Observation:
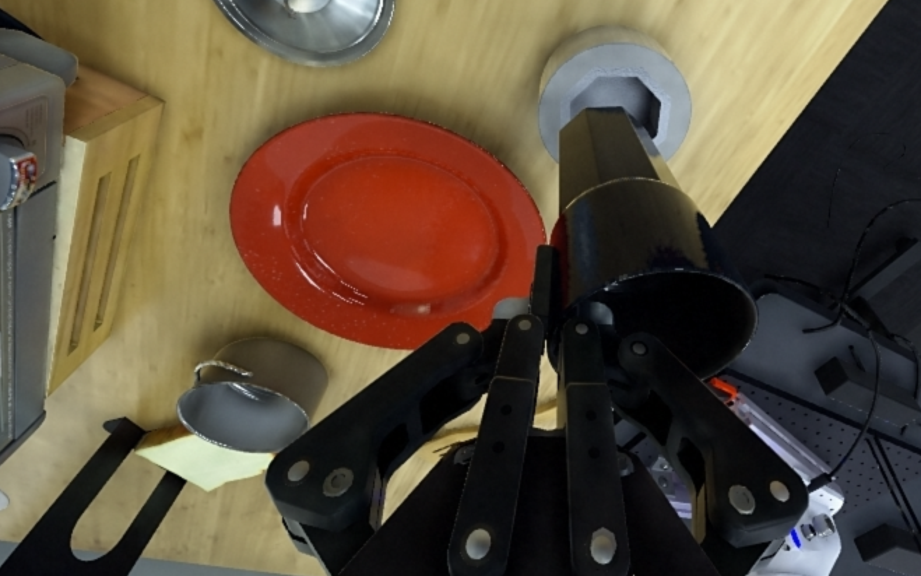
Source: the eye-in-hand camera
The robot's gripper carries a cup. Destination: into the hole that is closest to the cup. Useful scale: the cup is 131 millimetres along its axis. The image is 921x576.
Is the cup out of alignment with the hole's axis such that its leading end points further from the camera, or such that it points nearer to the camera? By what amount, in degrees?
nearer, 6°
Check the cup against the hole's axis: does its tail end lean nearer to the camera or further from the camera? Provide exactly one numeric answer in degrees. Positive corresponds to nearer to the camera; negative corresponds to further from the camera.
-6
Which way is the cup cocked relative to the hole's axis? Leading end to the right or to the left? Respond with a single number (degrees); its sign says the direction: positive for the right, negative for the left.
-2
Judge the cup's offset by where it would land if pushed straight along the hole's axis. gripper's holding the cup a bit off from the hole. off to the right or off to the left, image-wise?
to the left
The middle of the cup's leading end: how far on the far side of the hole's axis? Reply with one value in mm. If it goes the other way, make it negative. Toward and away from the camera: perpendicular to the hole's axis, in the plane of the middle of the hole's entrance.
-4.6
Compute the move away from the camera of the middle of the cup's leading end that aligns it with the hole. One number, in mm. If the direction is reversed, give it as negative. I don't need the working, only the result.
4.6
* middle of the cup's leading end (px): [601, 143]
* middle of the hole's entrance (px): [614, 119]
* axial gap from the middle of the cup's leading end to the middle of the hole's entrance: 38.2 mm
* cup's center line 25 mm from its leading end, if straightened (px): [605, 165]
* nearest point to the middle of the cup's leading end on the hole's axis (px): [622, 146]
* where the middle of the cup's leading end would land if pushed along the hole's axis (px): [596, 117]
